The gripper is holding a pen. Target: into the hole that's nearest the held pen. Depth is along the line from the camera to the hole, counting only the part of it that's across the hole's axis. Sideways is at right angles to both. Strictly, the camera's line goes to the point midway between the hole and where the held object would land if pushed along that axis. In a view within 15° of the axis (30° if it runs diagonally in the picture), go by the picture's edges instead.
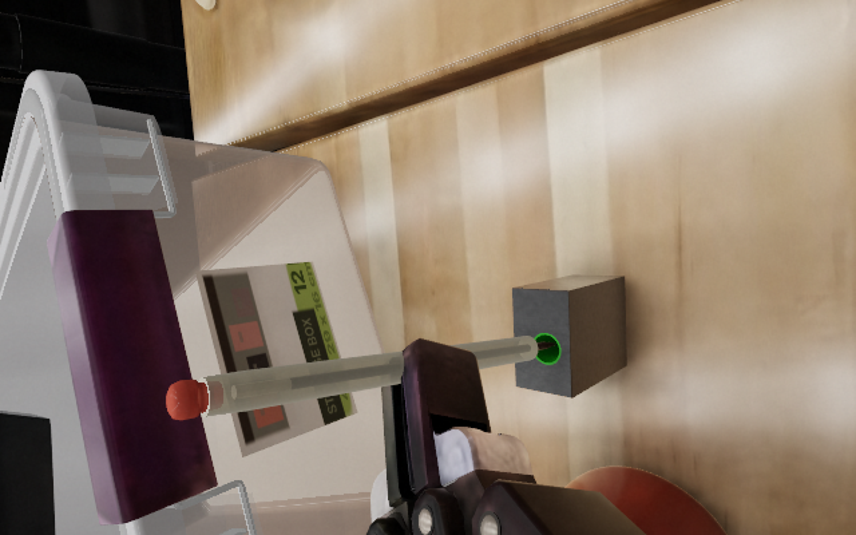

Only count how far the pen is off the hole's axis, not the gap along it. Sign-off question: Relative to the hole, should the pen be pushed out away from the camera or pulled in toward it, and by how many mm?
Out away from the camera, 4.5 mm
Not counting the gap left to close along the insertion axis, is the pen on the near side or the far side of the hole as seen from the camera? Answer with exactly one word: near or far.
near
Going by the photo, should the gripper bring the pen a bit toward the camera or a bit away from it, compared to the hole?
A bit away from the camera, 4.5 mm.
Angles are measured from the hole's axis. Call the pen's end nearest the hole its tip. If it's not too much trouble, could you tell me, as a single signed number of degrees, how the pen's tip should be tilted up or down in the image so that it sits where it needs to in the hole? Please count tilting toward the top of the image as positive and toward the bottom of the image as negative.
+8°
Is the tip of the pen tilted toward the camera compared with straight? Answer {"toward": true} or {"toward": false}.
{"toward": true}
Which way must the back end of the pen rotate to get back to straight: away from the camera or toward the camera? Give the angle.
Toward the camera, 2°
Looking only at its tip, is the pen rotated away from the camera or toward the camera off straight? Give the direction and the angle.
Toward the camera, 2°
